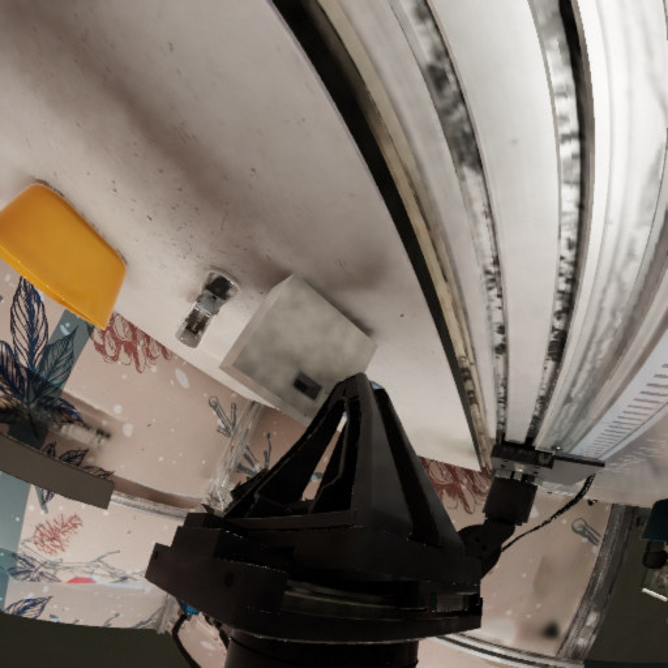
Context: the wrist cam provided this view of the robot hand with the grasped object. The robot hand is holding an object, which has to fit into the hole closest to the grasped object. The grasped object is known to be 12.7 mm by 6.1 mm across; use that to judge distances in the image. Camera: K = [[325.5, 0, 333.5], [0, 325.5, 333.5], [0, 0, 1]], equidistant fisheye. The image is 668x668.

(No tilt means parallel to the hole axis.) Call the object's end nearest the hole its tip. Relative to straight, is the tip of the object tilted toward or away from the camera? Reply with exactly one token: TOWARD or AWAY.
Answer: TOWARD
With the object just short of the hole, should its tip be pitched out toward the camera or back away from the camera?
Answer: Back away from the camera
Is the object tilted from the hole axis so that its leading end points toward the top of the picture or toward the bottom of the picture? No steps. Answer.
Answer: Down
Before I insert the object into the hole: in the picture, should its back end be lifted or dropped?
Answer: Dropped
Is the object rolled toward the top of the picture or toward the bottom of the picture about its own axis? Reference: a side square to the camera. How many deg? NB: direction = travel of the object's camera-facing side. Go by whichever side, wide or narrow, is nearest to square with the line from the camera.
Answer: 29 degrees up
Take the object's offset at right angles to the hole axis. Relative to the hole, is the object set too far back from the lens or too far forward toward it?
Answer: Too far back from the lens, 8 mm.
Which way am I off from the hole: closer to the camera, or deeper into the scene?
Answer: Deeper into the scene.
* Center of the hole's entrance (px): (307, 386)
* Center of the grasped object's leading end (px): (335, 393)
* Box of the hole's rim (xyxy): [292, 371, 322, 400]
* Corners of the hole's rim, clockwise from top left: (300, 371), (322, 386), (314, 400), (292, 385)
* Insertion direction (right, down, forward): [-0.53, 0.12, 0.84]
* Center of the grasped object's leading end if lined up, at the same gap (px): (321, 386)
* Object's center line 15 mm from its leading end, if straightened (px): (353, 394)
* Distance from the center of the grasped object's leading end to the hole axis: 8 mm
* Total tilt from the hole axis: 10 degrees
